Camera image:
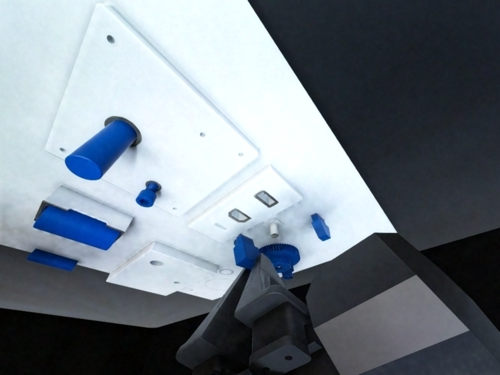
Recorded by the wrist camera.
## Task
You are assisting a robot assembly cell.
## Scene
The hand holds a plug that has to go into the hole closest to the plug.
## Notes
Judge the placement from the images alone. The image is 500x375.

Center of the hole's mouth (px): [238, 216]
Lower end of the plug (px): [244, 239]
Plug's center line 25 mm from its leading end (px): [249, 262]
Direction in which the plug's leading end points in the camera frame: [-0.21, -0.58, 0.78]
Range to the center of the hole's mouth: 18.7 cm
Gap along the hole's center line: 22 mm
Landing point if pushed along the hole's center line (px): [244, 220]
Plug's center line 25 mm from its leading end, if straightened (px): [243, 265]
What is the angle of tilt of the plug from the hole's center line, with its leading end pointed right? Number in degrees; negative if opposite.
-11.1
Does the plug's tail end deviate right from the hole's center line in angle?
Yes
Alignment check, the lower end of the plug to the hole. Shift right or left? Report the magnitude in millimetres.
Left, 6 mm
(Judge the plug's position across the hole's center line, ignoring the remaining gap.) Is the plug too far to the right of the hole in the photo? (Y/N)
Y
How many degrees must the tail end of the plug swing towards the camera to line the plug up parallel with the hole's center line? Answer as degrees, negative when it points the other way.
-7.2
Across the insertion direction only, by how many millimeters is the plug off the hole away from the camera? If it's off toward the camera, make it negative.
+6 mm
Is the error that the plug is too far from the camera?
Yes
